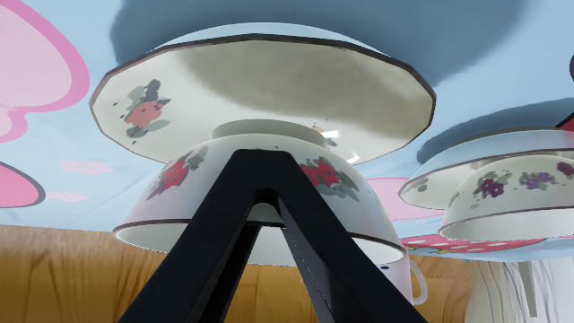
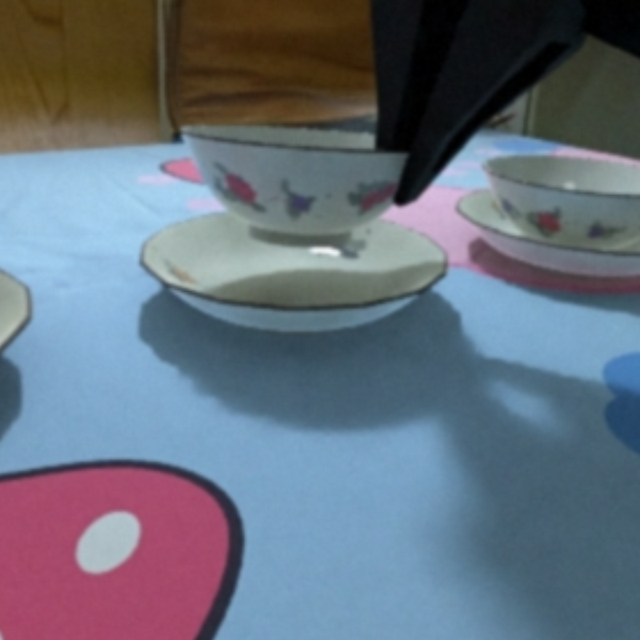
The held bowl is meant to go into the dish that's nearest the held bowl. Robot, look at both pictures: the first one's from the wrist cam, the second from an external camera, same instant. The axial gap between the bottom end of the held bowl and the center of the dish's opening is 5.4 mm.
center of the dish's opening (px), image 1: [266, 129]
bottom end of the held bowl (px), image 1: [269, 141]
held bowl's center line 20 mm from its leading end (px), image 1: [265, 198]
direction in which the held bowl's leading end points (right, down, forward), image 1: [0.06, -0.95, 0.31]
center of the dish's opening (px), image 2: [296, 247]
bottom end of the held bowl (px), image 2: [300, 235]
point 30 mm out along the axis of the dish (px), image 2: [298, 169]
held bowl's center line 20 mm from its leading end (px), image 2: [303, 182]
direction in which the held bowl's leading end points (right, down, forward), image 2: [-0.07, 0.98, 0.21]
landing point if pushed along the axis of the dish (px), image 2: [299, 248]
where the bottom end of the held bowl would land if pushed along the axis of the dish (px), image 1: [269, 127]
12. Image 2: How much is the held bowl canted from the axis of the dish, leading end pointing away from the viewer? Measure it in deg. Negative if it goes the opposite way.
-5
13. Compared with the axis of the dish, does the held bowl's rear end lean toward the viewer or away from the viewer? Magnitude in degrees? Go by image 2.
away, 5°
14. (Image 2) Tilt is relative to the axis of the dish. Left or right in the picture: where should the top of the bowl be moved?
Left
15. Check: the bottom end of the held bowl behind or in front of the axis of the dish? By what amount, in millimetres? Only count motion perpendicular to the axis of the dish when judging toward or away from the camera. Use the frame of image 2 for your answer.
in front, 1.9 mm
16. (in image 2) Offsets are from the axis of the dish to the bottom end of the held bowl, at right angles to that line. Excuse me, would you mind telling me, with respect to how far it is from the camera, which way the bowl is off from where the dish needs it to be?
Too near the camera
